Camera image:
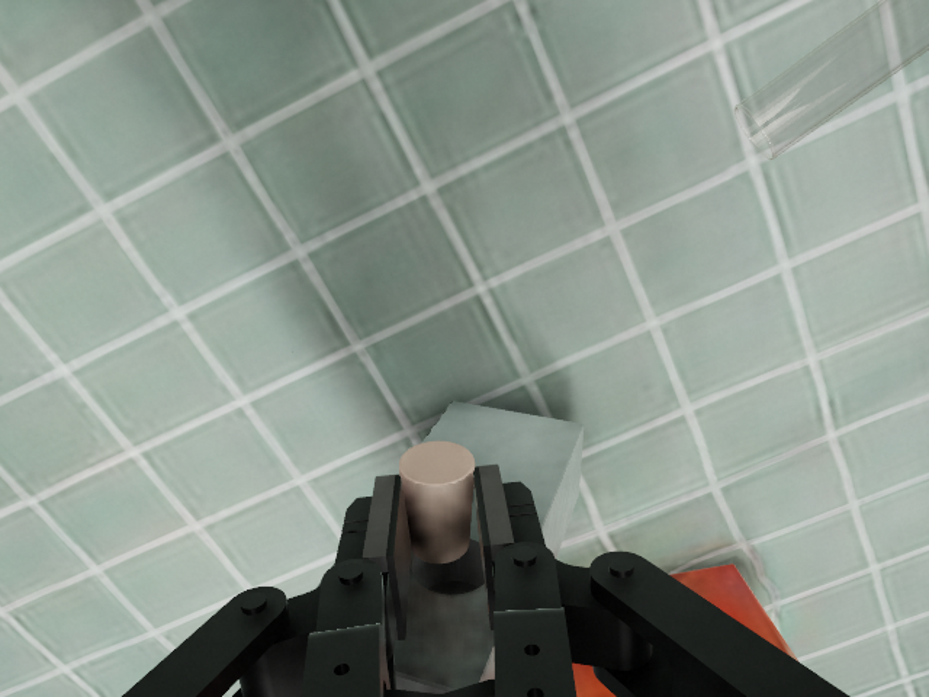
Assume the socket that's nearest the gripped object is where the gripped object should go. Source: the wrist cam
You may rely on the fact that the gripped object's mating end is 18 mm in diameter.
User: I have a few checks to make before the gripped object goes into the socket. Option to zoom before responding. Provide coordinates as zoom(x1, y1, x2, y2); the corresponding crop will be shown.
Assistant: zoom(380, 420, 580, 620)
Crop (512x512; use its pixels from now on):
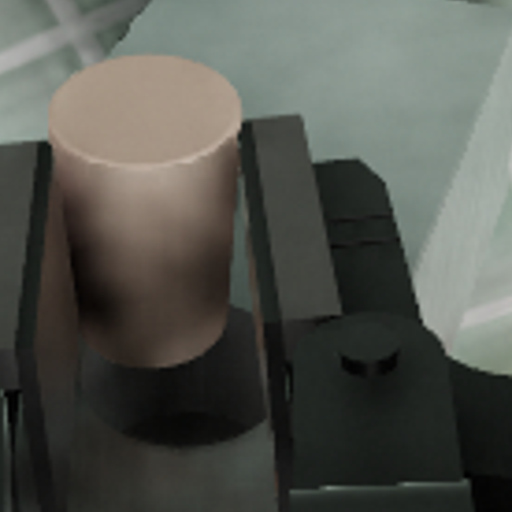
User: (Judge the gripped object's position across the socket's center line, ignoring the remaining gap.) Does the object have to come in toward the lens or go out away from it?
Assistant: in
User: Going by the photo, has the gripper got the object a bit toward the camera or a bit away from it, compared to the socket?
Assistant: A bit away from the camera, 7.0 mm.
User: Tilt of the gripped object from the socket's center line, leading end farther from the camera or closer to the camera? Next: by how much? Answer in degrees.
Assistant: Farther, 1°
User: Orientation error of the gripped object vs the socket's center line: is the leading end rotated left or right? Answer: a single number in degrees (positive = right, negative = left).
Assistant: 0
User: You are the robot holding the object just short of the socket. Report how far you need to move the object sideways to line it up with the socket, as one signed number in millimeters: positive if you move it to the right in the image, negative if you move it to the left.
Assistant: +3.3 mm
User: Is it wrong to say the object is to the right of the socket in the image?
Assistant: Yes
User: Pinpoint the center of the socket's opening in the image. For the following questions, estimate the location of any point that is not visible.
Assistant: (185, 369)
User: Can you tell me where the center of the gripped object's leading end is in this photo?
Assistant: (152, 316)
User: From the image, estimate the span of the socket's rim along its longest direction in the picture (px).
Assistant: 211 px
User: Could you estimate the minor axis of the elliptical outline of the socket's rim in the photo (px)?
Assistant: 148 px
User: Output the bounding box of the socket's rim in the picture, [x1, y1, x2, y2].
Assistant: [80, 298, 290, 447]
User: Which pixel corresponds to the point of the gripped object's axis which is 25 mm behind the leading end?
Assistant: (144, 123)
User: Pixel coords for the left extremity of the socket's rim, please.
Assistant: (79, 373)
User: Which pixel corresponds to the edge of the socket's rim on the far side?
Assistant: (182, 298)
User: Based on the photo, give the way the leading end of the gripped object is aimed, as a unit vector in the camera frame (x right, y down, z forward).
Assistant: [0.01, 0.89, 0.46]
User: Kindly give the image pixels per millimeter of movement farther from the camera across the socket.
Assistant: 6.9
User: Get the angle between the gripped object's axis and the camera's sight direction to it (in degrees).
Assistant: 48°
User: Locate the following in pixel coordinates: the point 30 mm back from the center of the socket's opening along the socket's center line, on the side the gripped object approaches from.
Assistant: (179, 127)
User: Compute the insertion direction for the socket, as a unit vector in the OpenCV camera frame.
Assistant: [0.01, 0.89, 0.45]
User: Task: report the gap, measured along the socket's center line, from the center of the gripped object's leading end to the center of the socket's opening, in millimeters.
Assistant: 0.9 mm
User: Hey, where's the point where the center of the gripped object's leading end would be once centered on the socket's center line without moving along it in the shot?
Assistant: (185, 362)
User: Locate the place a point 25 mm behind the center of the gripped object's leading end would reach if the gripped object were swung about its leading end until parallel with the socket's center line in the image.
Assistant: (145, 120)
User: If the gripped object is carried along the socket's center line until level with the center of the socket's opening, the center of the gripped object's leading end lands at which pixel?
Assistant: (152, 323)
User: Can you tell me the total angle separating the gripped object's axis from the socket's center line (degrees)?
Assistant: 1°
